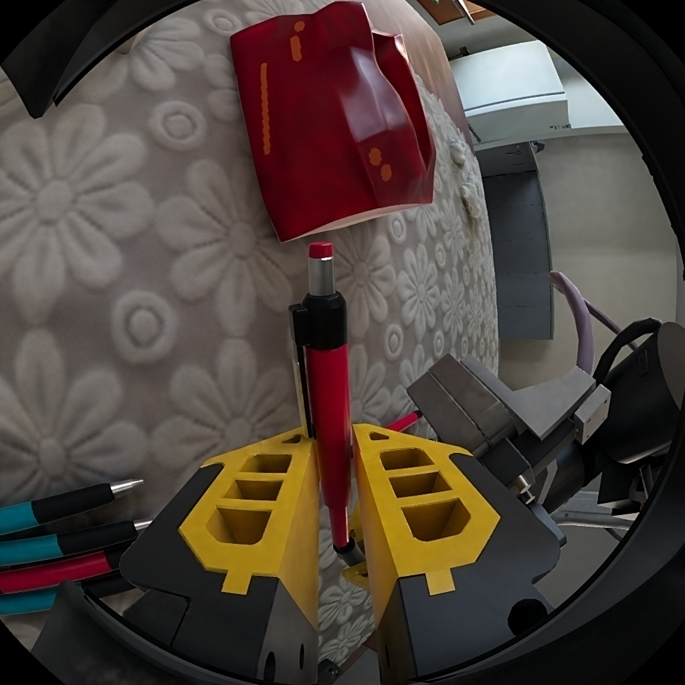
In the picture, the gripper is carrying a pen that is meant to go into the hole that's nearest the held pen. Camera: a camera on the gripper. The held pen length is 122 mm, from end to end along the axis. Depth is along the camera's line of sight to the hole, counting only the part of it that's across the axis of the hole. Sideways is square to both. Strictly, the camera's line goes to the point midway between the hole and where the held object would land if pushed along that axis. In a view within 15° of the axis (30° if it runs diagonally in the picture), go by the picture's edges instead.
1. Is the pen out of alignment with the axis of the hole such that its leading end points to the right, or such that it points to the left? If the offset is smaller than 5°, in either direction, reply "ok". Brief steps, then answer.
Leading end at [340, 539]
50 mm back along its center line: [334, 473]
If it were straight, that would be at [303, 486]
The difference has a component of 33.3 px to the right
At about 3.0 px/mm, that's 33.3 / 3.0 = 11.1 mm
Its rear end leans asin(11.1 / 50) = 13° that way, so its leading end points to the left
Answer: left
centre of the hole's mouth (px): [343, 544]
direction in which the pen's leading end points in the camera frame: [0.03, 0.90, 0.43]
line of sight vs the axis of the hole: 24°
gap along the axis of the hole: 6.3 mm
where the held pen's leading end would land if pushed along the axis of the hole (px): [343, 544]
